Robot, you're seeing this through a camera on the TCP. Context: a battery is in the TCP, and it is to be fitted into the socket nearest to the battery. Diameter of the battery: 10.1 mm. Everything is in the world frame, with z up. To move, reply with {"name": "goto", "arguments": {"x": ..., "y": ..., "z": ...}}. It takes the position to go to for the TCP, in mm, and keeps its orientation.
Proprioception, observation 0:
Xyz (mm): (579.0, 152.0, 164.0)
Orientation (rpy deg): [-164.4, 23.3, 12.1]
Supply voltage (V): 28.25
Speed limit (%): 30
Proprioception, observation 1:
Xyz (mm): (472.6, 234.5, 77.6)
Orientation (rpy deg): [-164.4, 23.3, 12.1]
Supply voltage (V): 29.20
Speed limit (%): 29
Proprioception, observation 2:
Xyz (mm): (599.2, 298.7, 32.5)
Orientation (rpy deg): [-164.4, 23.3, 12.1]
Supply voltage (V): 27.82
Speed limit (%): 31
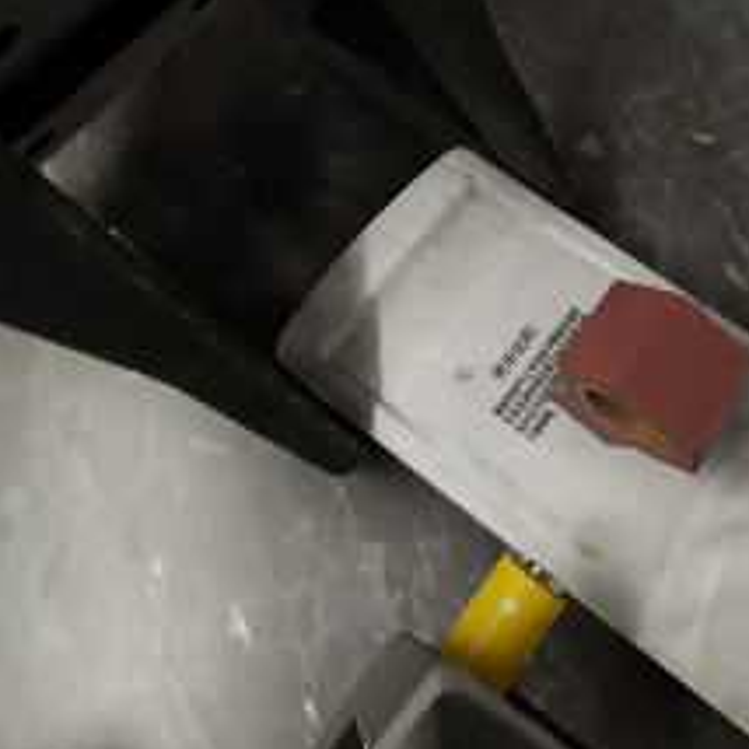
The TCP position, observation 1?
(472.6, 234.5, 77.6)

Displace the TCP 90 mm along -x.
{"name": "goto", "arguments": {"x": 509.2, "y": 298.7, "z": 32.5}}
